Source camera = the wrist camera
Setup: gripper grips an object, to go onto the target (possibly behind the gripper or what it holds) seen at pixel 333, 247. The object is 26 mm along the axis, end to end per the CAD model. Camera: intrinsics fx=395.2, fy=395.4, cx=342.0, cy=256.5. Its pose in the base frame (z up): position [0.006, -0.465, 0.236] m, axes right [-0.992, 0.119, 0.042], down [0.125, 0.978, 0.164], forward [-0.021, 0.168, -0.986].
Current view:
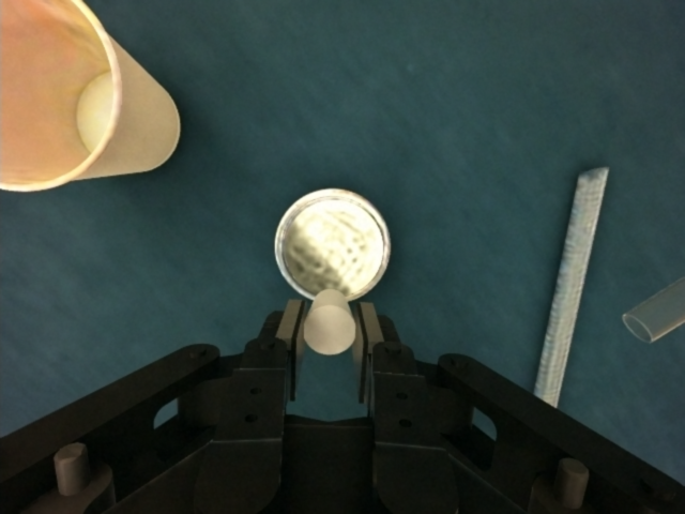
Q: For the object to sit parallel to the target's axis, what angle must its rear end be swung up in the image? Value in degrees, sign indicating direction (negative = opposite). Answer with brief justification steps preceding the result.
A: Leading end at x=330, y=304
20 mm back along its center line: x=329, y=324
If it were straight, that would be at x=330, y=318
The difference has a component of 5.9 px down in the image
At about 2.4 px/mm, that's 5.9 / 2.4 = 2.5 mm
Its rear end leans asin(2.5 / 20) = 7° that way, so its leading end points up in the image
So: 7
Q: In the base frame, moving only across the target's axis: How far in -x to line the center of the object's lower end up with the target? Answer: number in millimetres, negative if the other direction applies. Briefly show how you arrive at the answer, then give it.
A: Move right ≈ 1.9 mm, along [-0.99, 0.12, 0.00]
Move down in the image ≈ -21.0 mm, along [0.12, 0.99, 0.00]
x: 1.9 × -0.99 + -21.0 × 0.12 = -4.4 mm
So: 4.4
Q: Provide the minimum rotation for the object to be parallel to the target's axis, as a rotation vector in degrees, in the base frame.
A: [7, -2, 0]
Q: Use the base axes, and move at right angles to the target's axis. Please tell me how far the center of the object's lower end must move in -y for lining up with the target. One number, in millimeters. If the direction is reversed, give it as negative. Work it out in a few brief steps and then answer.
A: Move right ≈ 1.9 mm, along [-0.99, 0.12, 0.00]
Move down in the image ≈ -21.0 mm, along [0.12, 0.99, 0.00]
y: 1.9 × 0.12 + -21.0 × 0.99 = -20.6 mm
So: 20.6
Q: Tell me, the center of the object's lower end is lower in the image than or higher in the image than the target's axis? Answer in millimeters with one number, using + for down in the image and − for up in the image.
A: 21.0
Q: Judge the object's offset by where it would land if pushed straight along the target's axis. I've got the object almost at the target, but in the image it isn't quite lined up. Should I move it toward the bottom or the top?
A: top
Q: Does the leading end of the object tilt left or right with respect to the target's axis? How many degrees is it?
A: Right, 1 degree
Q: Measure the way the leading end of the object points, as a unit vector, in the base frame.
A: [-0.03, -0.12, -0.99]
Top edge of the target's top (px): x=332, y=194
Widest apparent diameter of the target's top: 105 px
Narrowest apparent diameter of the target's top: 103 px
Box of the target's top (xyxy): [280, 195, 384, 298]
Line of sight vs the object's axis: 23 degrees
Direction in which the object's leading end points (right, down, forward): [-0.02, -0.28, 0.96]
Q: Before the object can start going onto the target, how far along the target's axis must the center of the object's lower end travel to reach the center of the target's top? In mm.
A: Hard to tell from nearly end-on: roughly 19 to 41 mm. A side view would settle it.
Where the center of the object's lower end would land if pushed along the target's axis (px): x=329, y=287
